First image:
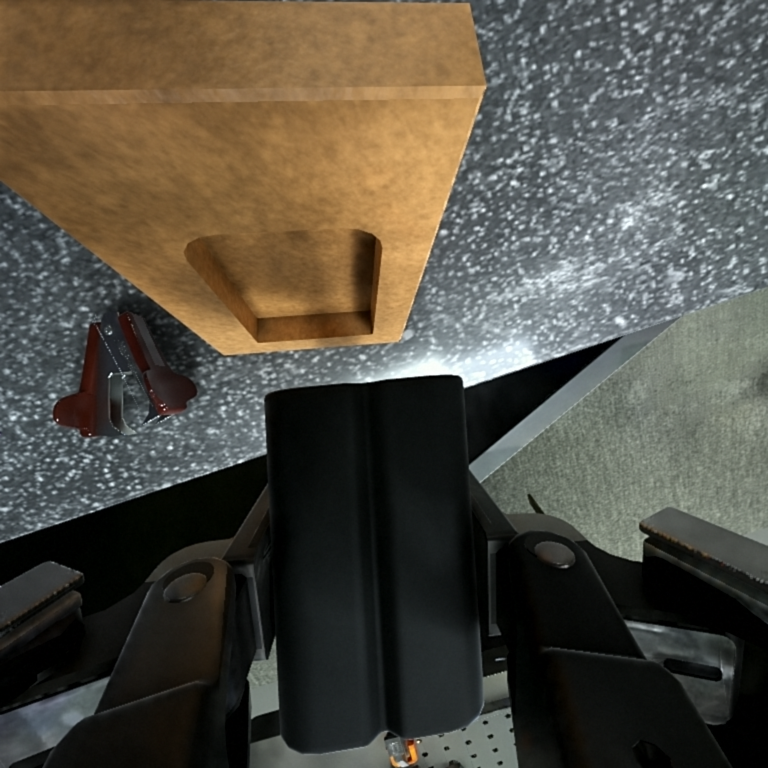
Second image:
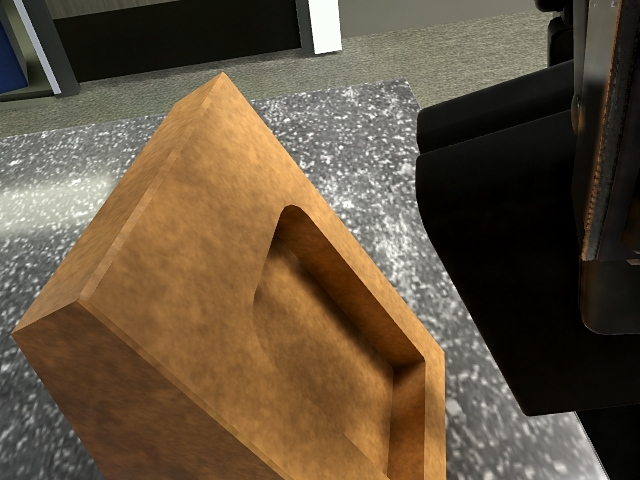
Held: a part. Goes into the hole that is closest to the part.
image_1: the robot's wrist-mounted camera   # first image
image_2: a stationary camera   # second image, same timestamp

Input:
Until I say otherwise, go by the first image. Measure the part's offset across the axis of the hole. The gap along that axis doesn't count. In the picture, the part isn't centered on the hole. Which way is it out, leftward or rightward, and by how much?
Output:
Rightward, 15.1 mm
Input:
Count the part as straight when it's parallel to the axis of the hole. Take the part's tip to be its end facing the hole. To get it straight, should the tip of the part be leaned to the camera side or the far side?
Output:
Lean it 6.2° to the far side.
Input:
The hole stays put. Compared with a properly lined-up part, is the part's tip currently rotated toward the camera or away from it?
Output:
The tip is rotated 6.2° toward the camera.
